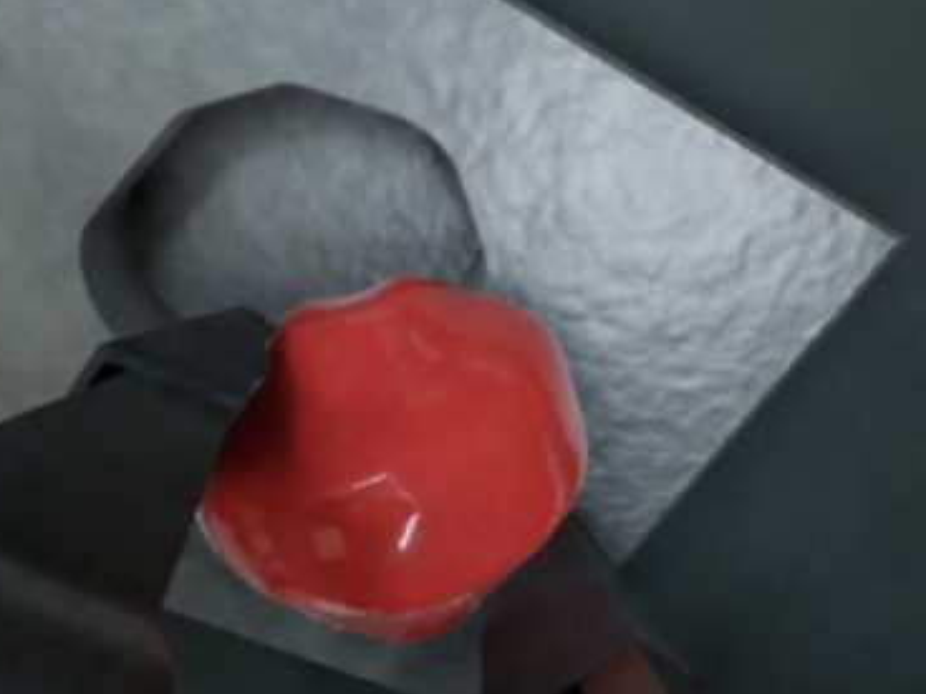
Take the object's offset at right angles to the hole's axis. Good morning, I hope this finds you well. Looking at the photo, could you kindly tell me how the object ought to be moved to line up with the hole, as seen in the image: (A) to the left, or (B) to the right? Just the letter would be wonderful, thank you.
A
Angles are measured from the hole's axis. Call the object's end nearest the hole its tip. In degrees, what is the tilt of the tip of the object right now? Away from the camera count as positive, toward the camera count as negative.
+3°
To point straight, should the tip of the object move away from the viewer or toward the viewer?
toward
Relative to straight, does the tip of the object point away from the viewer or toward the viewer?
away
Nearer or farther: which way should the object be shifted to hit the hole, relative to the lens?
Nearer
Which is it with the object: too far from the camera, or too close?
Too far from the camera, 16 mm.
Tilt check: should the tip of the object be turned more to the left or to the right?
right
